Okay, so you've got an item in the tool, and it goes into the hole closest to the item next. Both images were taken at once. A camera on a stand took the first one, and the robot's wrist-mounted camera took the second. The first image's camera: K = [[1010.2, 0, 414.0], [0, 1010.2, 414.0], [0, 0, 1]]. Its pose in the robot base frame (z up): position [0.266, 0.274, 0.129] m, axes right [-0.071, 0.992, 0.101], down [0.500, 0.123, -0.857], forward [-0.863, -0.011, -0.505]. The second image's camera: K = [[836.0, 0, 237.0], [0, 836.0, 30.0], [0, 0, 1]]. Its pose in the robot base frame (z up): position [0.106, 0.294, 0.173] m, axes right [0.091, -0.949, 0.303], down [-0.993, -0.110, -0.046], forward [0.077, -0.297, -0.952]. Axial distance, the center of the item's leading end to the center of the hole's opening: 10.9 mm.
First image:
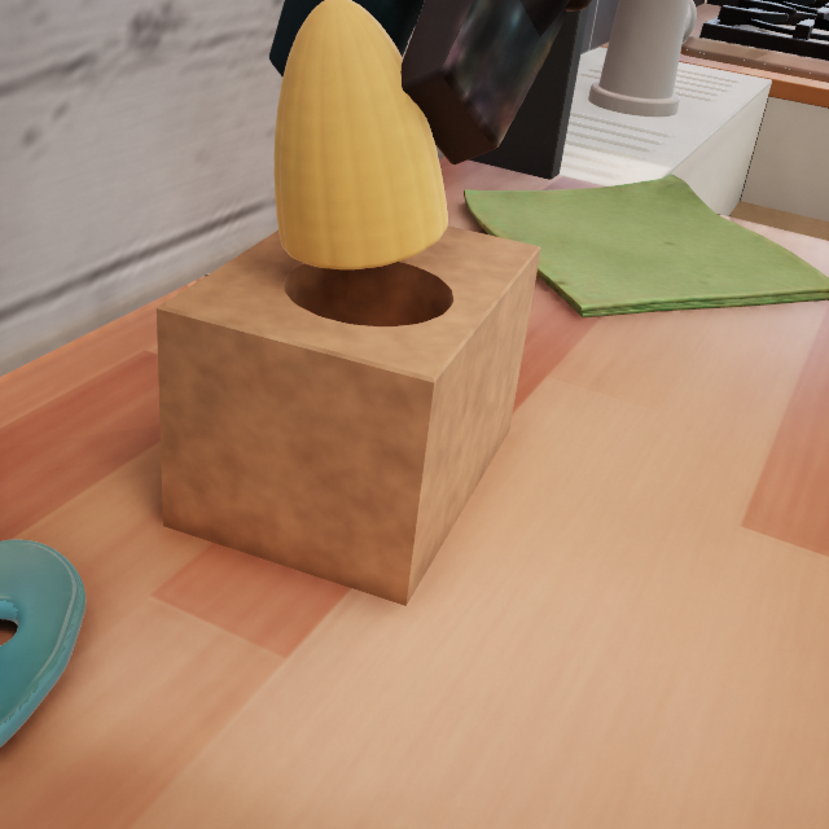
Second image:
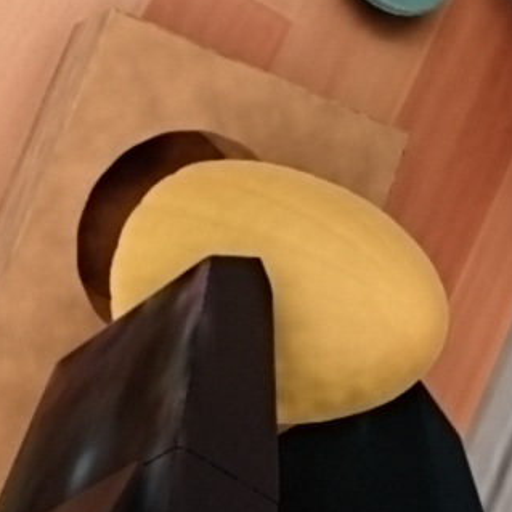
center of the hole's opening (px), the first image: [369, 289]
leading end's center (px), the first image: [364, 229]
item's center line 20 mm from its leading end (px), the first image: [350, 130]
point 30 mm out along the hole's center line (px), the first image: [382, 136]
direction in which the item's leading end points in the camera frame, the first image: [0.10, 0.79, 0.61]
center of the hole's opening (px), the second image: [187, 240]
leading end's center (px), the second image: [219, 278]
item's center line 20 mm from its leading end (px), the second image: [298, 294]
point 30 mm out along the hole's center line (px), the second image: [251, 290]
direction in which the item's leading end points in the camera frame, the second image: [-0.49, 0.16, 0.86]
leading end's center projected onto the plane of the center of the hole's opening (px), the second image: [199, 261]
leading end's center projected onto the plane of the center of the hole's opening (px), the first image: [360, 281]
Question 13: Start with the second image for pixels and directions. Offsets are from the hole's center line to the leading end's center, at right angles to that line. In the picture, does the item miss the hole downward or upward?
It misses downward in the picture.
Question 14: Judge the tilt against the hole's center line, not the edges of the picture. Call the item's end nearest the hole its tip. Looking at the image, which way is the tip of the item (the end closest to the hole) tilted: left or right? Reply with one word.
left
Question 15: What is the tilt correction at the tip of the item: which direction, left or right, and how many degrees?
Right, 12°
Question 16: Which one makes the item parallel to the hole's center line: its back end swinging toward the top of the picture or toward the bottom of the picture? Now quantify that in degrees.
7° down
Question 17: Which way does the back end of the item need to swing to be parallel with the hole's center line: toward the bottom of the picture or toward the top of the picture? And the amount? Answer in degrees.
7° down
